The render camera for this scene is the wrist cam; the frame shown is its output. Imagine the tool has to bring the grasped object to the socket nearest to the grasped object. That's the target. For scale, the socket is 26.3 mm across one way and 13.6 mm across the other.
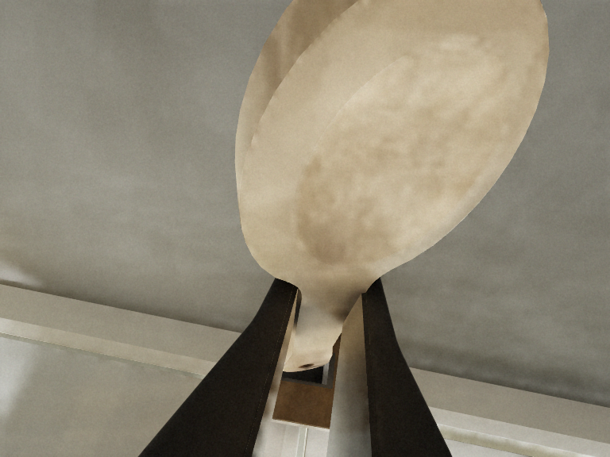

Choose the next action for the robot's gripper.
Roll the grasped object 18.7 degrees clockwise, as seen from its rear end. Then slide it straight in.
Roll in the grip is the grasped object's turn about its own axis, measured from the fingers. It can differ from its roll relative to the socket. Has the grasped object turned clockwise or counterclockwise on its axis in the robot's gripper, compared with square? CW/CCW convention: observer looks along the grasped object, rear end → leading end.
Counterclockwise
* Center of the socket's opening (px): (302, 365)
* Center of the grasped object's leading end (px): (303, 361)
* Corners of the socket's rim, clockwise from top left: (278, 346), (329, 355), (326, 384), (273, 375)
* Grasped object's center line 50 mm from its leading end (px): (312, 331)
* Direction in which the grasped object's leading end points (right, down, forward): [-0.07, 0.56, 0.83]
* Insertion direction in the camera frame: [-0.05, 0.56, 0.83]
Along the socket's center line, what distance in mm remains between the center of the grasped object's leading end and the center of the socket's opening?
Hard to tell when looking along the axis: about 0 to 15 mm. A look from the side would help.
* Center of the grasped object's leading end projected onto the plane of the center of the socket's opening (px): (302, 365)
